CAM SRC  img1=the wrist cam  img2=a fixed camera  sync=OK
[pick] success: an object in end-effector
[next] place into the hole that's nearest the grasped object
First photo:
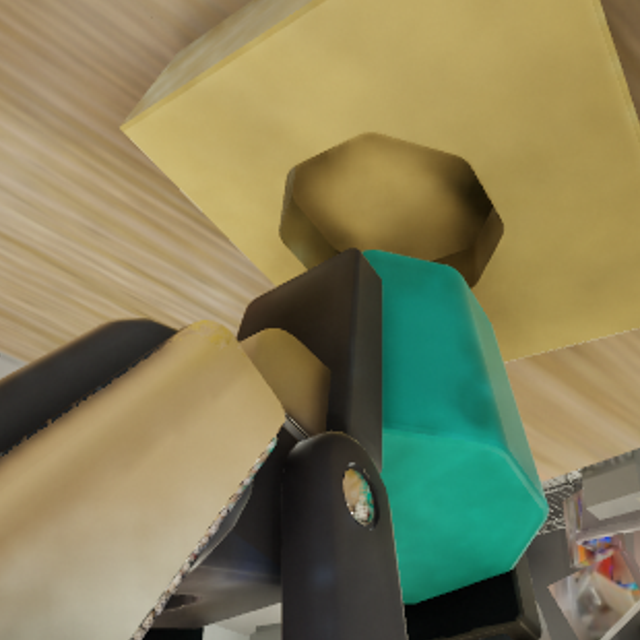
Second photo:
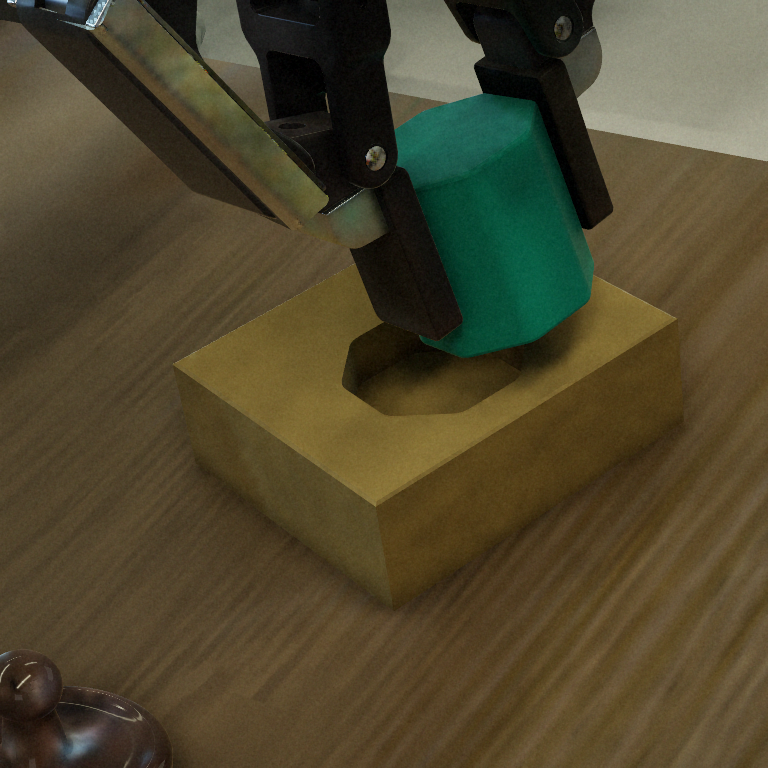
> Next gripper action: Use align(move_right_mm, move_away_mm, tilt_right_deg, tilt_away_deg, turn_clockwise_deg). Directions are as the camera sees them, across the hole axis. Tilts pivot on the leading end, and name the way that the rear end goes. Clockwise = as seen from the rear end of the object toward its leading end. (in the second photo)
align(-17.2, -2.3, 12, -6, 0)
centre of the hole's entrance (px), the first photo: [388, 233]
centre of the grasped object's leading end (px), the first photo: [386, 337]
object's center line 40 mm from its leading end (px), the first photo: [395, 532]
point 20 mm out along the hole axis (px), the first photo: [376, 317]
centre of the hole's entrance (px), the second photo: [433, 358]
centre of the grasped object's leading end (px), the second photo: [508, 303]
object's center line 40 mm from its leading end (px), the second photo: [446, 139]
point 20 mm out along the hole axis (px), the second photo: [422, 281]
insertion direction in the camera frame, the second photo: [0.13, 0.80, 0.59]
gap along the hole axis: 10.0 mm
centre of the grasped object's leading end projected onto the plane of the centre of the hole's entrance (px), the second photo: [513, 342]
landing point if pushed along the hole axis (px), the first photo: [390, 298]

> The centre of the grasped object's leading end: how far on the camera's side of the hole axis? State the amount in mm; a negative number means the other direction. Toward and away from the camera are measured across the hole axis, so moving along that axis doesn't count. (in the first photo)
-17.2
